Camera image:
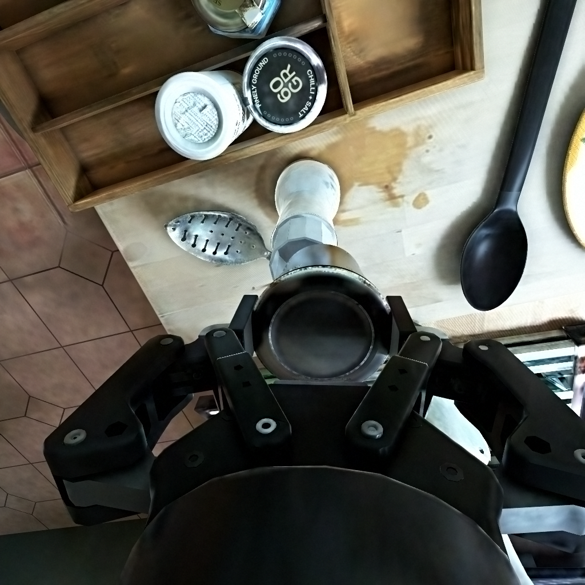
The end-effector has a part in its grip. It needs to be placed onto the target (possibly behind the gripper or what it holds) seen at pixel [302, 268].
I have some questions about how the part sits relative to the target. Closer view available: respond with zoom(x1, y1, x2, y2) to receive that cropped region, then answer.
zoom(200, 190, 380, 370)
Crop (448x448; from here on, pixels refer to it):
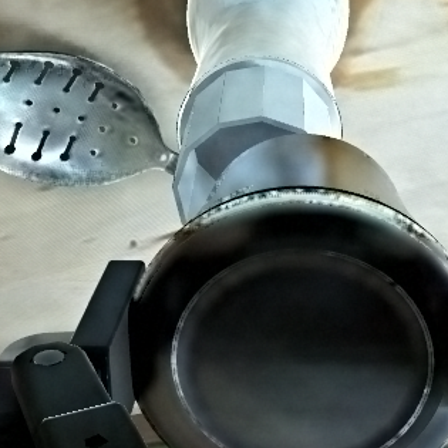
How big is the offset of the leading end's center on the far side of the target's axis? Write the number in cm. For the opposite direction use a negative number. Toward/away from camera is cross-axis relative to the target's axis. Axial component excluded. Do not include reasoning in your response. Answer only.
0.16
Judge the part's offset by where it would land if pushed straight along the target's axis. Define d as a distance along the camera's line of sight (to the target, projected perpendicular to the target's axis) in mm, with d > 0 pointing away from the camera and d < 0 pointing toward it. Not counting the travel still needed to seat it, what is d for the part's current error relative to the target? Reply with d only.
1.6
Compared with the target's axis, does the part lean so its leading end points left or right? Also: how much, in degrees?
right, 1°
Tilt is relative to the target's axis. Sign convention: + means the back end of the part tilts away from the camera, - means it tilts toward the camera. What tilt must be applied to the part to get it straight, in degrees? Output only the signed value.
+6
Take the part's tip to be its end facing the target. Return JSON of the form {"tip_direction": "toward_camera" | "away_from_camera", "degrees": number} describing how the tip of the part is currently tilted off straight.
{"tip_direction": "away_from_camera", "degrees": 6}
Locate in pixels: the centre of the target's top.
x=255, y=193
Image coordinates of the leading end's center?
x=303, y=229
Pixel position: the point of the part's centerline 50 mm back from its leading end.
x=301, y=333
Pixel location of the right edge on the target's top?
x=338, y=194
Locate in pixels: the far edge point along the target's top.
x=255, y=264
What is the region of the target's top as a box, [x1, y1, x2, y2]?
[174, 116, 337, 263]
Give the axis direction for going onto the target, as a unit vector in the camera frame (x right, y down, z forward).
[0.05, -0.52, 0.85]
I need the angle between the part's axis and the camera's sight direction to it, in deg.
23°
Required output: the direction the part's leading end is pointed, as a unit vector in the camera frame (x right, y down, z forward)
[0.08, -0.42, 0.90]
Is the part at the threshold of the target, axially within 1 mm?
no
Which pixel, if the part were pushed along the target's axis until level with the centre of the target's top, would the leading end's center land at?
x=302, y=199
